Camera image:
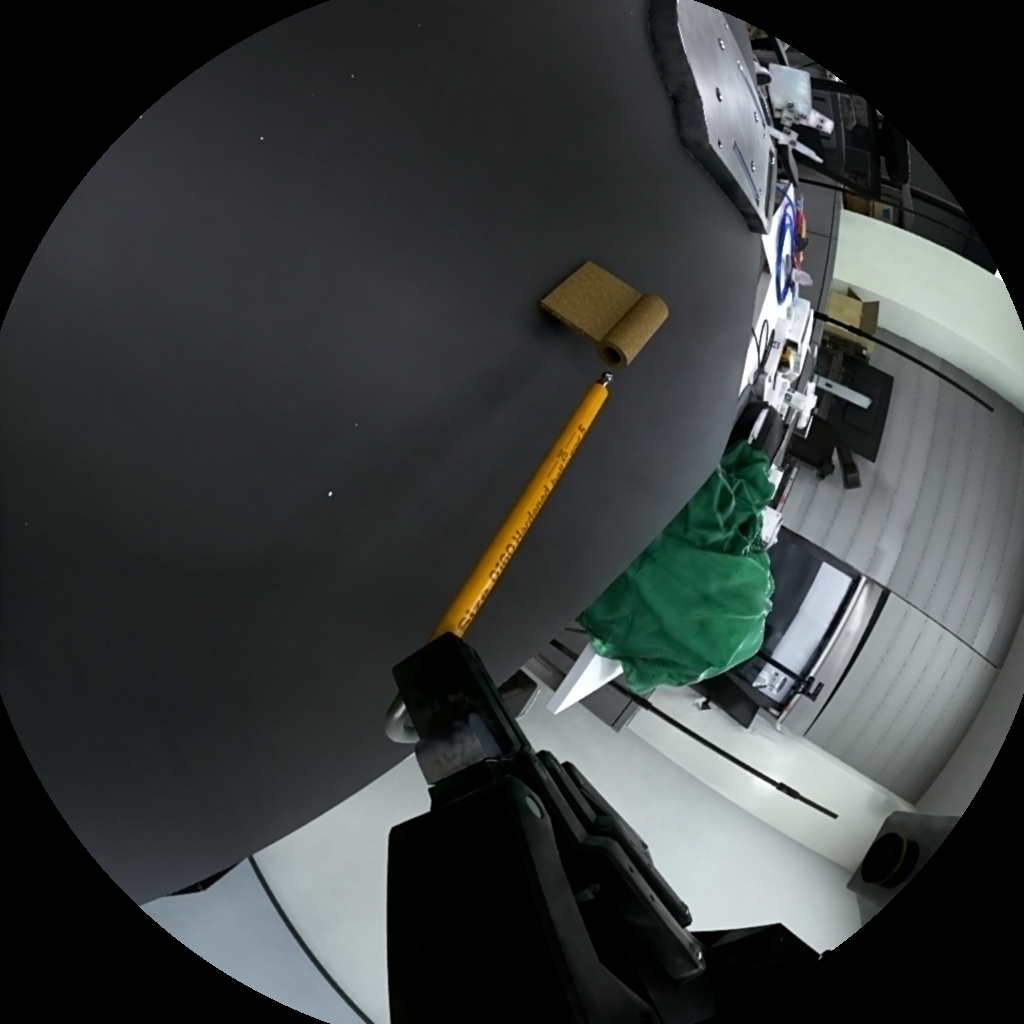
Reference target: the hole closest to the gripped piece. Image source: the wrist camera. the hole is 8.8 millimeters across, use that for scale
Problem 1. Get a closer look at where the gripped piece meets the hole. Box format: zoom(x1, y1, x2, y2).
zoom(540, 330, 640, 430)
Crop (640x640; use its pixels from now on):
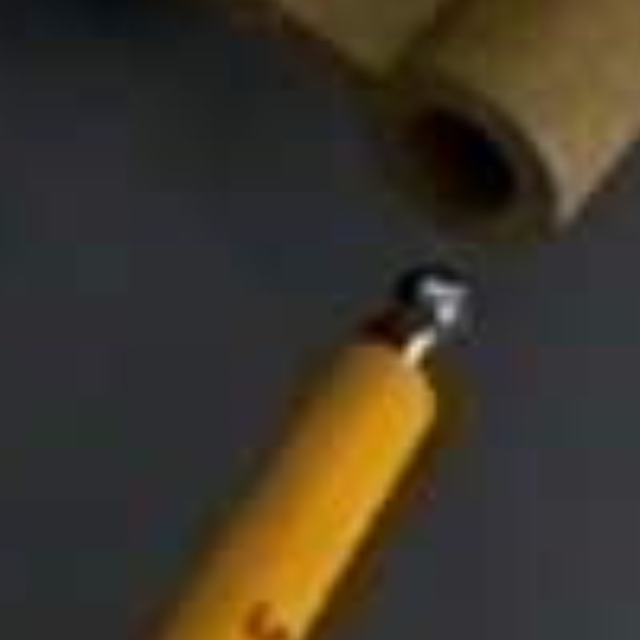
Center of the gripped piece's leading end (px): [441, 285]
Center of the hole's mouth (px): [457, 162]
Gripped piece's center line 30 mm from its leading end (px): [261, 578]
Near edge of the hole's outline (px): [483, 130]
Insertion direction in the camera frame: [0.62, -0.77, 0.15]
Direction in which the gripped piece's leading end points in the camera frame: [0.50, -0.79, 0.36]
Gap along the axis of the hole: 3.0 mm
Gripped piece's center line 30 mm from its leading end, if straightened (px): [184, 591]
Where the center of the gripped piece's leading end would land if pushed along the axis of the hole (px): [463, 257]

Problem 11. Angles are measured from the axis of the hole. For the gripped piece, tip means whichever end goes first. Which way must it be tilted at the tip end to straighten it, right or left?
right

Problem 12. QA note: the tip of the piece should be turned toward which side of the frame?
Right

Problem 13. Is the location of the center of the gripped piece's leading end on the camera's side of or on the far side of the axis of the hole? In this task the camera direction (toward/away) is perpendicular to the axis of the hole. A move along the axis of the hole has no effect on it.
Far side

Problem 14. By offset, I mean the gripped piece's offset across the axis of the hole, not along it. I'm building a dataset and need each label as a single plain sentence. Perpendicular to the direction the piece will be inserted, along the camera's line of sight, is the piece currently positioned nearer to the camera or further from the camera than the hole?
It is positioned further from the camera.

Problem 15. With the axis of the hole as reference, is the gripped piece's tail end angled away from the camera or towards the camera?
Towards

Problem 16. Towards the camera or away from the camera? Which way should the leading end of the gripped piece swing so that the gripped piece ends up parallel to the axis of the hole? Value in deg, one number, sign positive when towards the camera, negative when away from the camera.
12.7
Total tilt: 13.8 degrees
